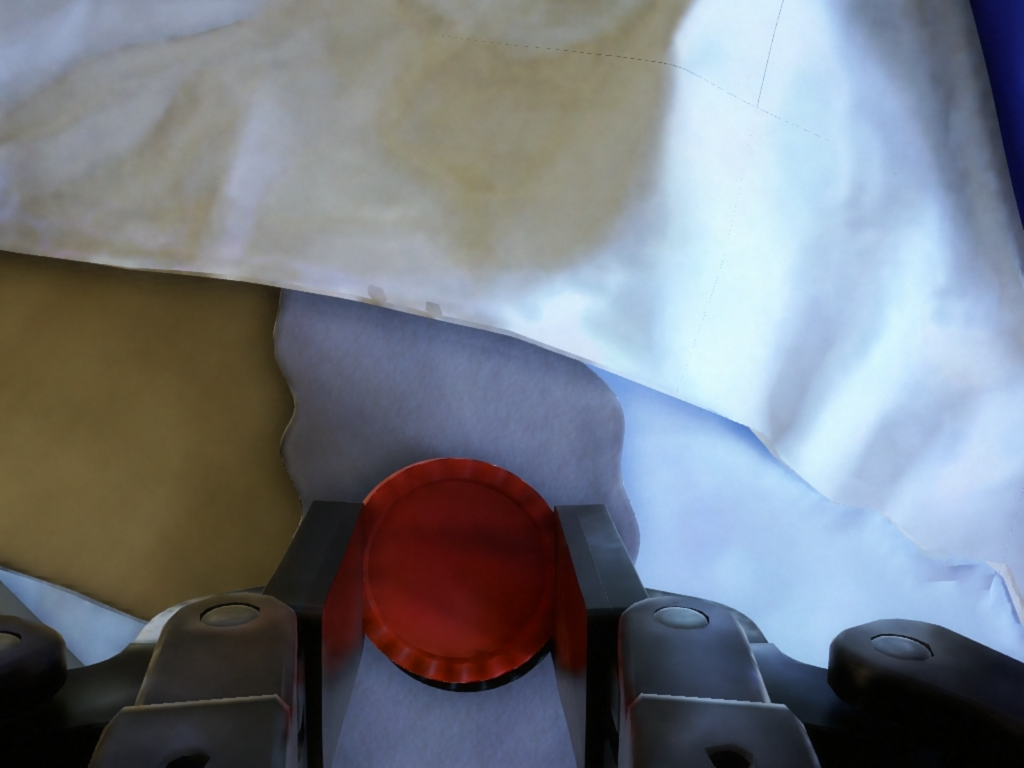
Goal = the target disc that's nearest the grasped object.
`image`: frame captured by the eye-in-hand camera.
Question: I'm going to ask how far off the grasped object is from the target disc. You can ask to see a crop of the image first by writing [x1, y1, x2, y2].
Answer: [230, 268, 730, 768]
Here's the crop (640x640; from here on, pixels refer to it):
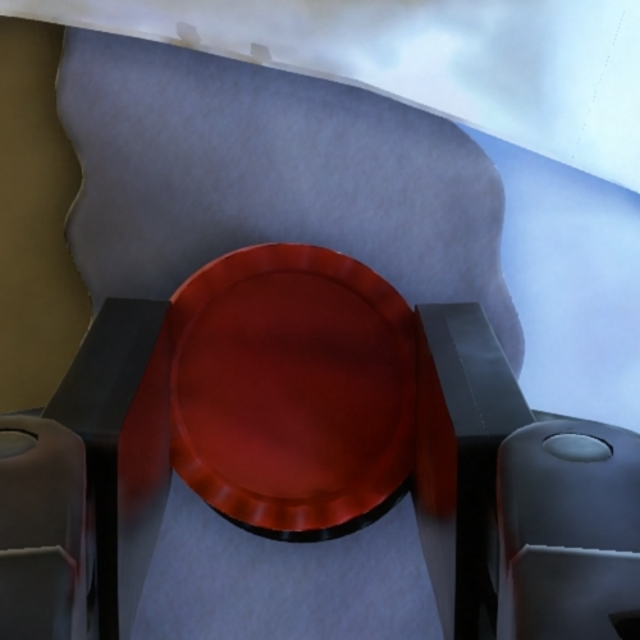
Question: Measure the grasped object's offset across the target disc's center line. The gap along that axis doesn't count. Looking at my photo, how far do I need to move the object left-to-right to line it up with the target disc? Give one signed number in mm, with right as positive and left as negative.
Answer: +2 mm
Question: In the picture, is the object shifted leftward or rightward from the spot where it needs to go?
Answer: It's shifted leftward.
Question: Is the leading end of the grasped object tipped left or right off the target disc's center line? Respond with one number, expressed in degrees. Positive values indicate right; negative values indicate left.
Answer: -0.4
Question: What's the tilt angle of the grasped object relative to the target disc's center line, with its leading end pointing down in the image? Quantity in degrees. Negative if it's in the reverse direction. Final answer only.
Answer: 4.9
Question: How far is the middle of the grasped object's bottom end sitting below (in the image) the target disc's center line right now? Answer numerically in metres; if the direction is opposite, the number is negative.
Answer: -0.005
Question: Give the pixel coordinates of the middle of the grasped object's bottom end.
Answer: [285, 379]
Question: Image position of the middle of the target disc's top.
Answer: [303, 413]
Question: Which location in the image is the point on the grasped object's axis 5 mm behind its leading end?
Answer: [285, 387]
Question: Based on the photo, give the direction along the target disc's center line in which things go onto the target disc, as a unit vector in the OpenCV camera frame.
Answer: [-0.05, -0.05, 1.00]
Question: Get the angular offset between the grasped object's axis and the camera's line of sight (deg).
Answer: 8.9
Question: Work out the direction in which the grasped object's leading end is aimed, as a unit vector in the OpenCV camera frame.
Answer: [-0.05, 0.04, 1.00]
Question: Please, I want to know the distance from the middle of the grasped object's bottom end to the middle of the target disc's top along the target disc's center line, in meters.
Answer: 0.004
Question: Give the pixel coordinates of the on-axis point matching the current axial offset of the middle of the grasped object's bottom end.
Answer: [303, 423]
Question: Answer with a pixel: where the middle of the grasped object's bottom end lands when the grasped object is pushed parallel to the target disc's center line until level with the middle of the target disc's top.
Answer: [286, 371]
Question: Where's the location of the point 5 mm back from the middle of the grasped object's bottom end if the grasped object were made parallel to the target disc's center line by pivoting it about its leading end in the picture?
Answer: [285, 391]
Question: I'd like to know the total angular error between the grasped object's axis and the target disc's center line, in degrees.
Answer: 4.9
